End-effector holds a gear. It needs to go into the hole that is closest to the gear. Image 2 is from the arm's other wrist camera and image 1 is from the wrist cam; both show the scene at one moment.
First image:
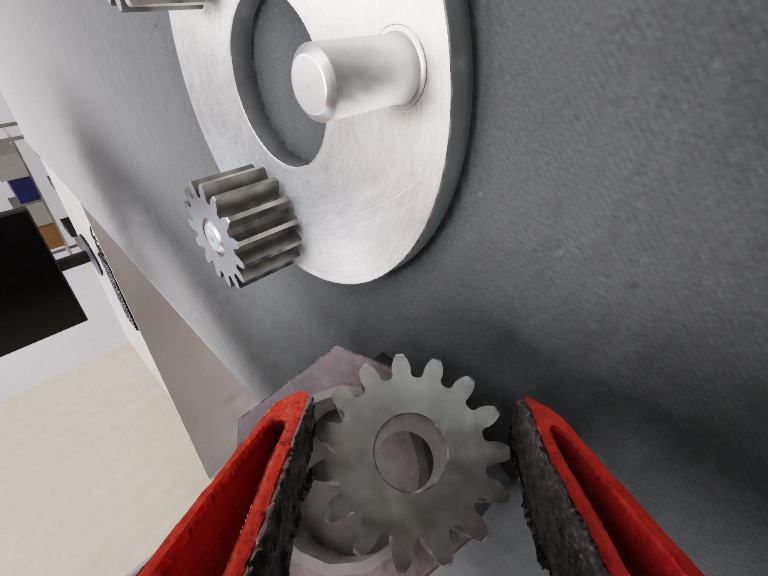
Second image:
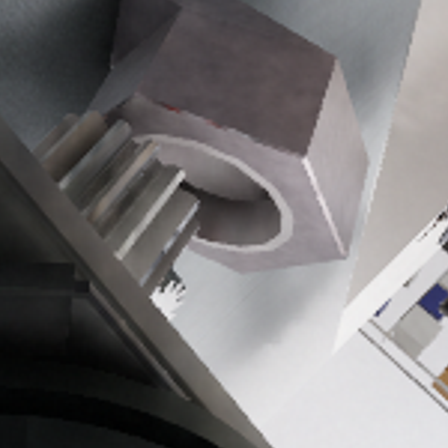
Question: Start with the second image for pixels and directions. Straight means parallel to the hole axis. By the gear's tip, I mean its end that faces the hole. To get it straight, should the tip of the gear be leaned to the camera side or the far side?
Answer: Lean it 5° to the camera side.

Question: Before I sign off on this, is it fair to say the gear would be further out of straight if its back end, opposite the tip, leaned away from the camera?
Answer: No

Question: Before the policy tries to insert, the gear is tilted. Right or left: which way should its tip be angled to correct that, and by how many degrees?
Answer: Left, 11 degrees

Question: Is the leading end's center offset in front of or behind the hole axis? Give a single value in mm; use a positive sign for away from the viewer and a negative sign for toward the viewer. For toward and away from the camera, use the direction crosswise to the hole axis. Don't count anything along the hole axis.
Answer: -7.1

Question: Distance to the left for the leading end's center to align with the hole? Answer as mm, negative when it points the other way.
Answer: -18.0

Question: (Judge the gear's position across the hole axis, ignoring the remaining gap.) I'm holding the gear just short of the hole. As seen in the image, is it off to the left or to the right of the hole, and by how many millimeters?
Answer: To the left, 18.0 mm
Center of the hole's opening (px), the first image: (341,472)
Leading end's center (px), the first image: (404,461)
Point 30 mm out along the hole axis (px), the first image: (303,467)
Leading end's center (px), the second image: (124,178)
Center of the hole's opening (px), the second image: (195,197)
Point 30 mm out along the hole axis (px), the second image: (150,303)
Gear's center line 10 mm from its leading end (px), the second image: (101,206)
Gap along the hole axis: 7.9 mm
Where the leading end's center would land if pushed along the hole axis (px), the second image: (137,153)
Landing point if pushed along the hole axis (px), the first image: (408,463)
